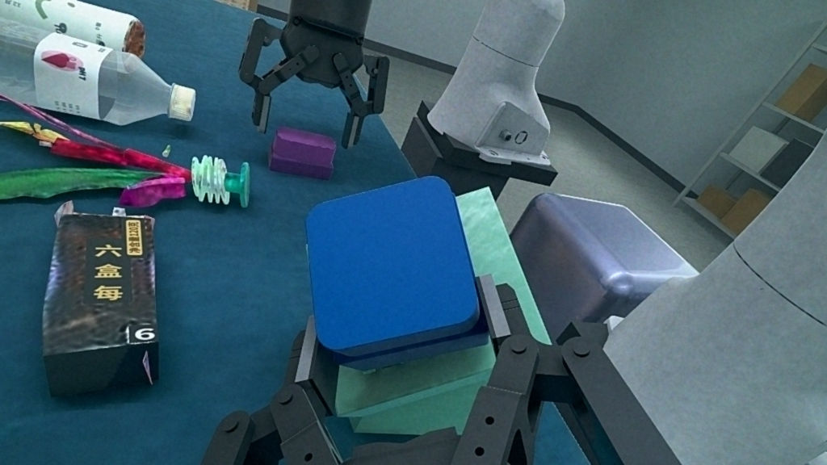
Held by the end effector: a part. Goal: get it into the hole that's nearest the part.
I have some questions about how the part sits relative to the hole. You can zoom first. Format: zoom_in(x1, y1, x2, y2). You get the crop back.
zoom_in(250, 150, 560, 460)
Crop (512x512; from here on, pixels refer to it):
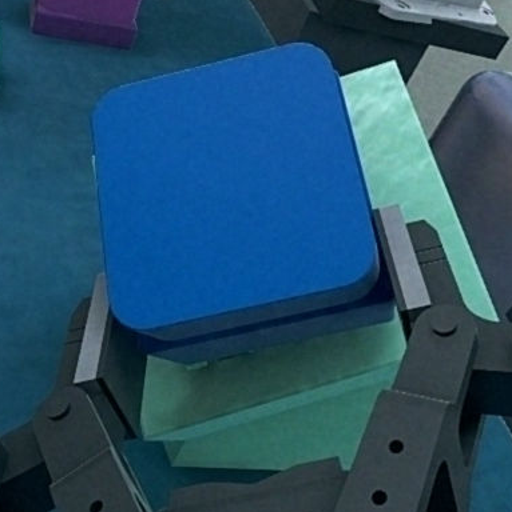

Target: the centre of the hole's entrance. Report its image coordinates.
(263, 236)

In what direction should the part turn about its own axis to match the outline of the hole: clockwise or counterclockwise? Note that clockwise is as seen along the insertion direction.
Counterclockwise

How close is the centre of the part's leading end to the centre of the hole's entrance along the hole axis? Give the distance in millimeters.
6.5 mm

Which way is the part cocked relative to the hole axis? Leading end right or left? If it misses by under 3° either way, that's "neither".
neither

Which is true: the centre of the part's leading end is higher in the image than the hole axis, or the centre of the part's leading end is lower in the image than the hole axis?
Lower

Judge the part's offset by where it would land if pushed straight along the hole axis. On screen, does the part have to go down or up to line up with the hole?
Up

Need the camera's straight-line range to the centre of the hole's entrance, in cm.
23.7 cm

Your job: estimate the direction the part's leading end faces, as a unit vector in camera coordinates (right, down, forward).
[0.17, 0.36, 0.92]

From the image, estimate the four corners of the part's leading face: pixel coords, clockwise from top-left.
(154, 165), (346, 119), (397, 320), (181, 366)

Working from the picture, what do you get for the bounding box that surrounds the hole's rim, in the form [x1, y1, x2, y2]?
[144, 114, 398, 371]

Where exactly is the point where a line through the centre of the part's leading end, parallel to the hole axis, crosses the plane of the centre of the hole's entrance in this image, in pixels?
(270, 242)

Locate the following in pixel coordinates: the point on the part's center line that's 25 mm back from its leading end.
(252, 216)

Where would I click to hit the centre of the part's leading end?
(267, 237)

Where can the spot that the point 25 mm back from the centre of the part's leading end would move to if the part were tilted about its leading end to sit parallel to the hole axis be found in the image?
(253, 215)
